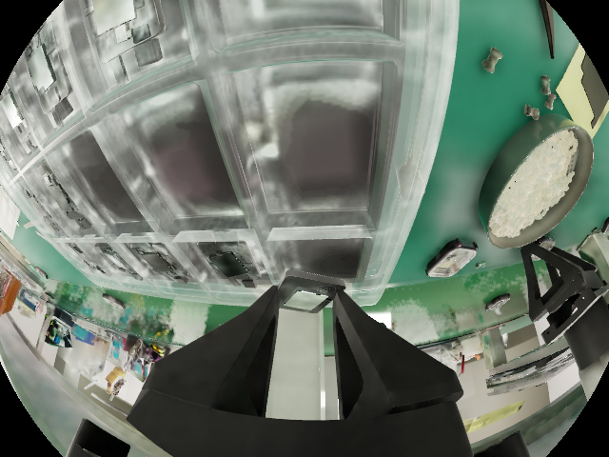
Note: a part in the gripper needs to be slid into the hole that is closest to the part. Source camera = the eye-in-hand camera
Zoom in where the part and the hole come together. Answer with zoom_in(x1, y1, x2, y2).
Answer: zoom_in(150, 170, 390, 410)
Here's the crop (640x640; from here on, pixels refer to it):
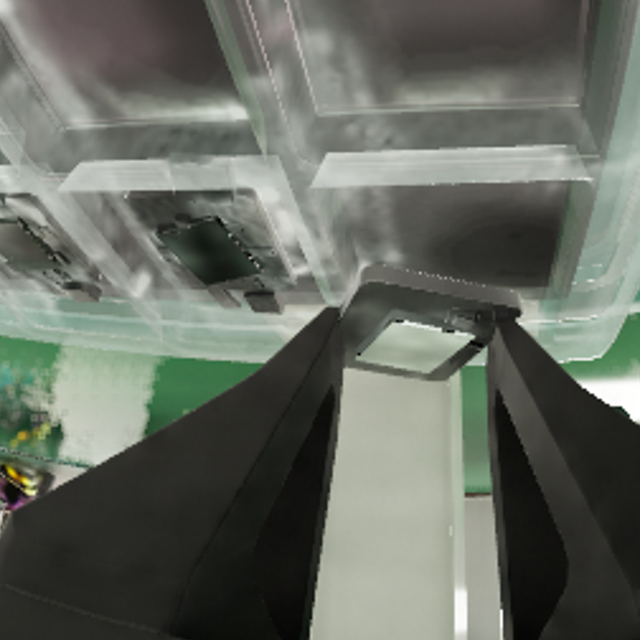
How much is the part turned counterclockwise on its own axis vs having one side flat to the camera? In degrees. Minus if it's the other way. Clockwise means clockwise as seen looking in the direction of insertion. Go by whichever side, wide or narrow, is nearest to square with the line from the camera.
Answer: -19
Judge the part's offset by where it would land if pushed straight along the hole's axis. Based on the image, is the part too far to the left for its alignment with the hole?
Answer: Yes
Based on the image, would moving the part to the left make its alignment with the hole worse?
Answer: Yes
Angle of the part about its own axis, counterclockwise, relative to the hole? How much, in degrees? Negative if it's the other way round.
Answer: -24
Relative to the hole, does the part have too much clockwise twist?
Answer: Yes.
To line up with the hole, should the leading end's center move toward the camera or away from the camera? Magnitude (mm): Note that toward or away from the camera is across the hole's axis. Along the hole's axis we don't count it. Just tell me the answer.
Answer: 1.1 mm away
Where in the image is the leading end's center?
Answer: (411, 324)
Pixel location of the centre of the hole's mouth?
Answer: (457, 284)
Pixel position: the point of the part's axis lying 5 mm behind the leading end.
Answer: (410, 348)
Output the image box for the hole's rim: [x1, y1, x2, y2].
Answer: [312, 180, 596, 347]
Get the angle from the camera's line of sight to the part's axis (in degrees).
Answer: 64
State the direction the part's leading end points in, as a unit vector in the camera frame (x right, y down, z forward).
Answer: [0.03, -0.74, 0.67]
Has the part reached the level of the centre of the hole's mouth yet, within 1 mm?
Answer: No
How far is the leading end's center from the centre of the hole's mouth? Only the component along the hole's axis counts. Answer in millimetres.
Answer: 9.5 mm
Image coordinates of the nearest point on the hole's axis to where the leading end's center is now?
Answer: (458, 327)
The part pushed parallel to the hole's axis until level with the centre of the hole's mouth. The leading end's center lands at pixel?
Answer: (412, 281)
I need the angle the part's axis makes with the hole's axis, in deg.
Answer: 1
